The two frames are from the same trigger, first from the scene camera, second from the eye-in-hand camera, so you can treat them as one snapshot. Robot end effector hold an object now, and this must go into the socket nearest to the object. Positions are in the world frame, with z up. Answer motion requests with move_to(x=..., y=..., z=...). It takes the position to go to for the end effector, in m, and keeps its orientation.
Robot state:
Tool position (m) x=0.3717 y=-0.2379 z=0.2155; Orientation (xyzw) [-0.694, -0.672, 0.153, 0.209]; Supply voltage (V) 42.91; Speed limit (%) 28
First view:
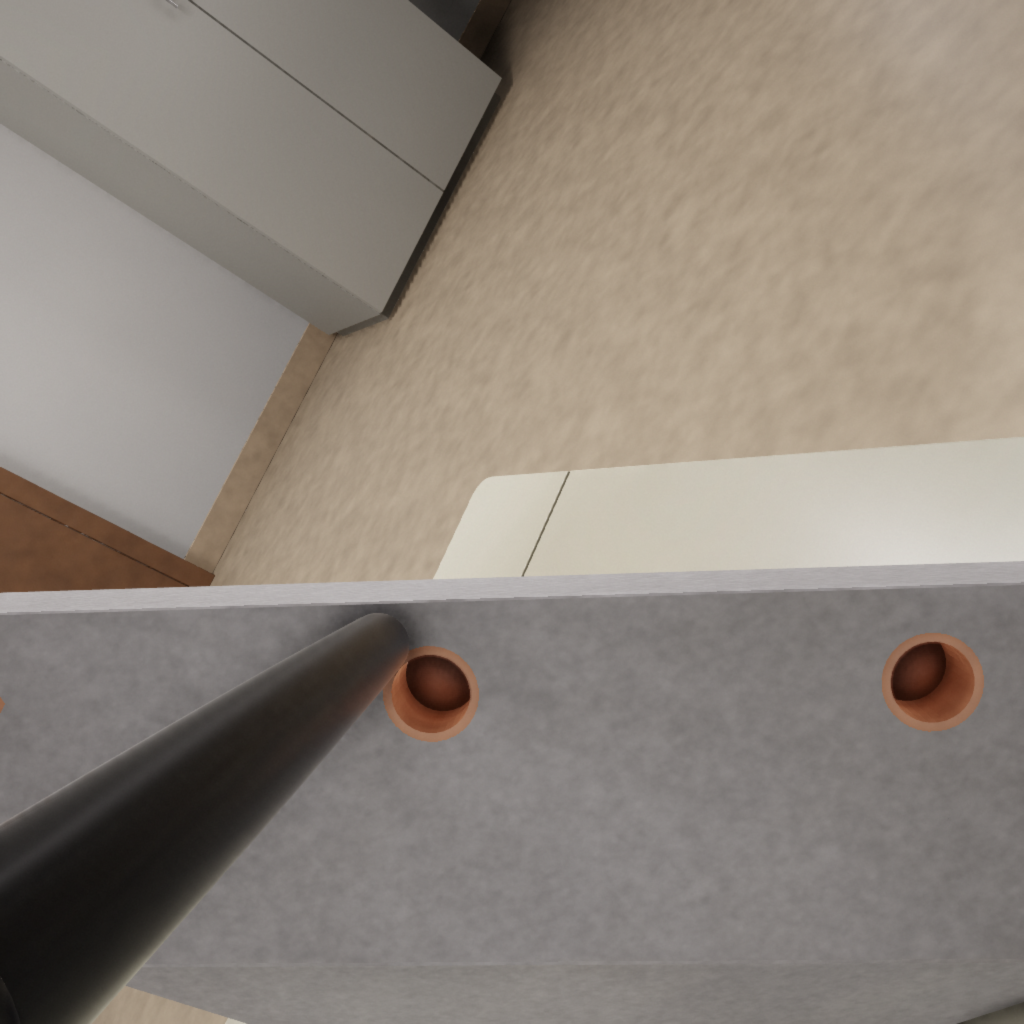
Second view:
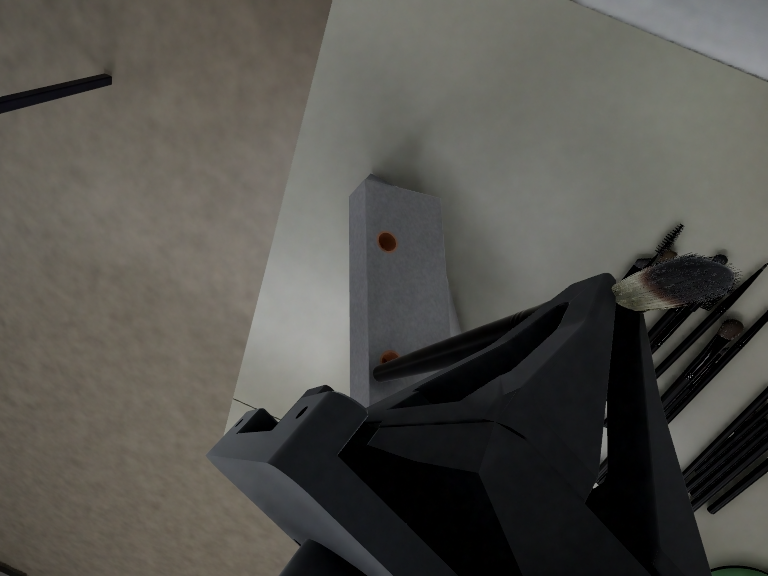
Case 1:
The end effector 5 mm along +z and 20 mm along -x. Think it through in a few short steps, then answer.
Now at x=0.3717 y=-0.2379 z=0.2155
Move by x=-0.0200 y=0.0000 z=0.0050
x: 0.3717 - 0.0200 = 0.3517
y: -0.2379 + 0.0000 = -0.2379
z: 0.2155 + 0.0050 = 0.2205
So: move_to(x=0.3517, y=-0.2379, z=0.2205)
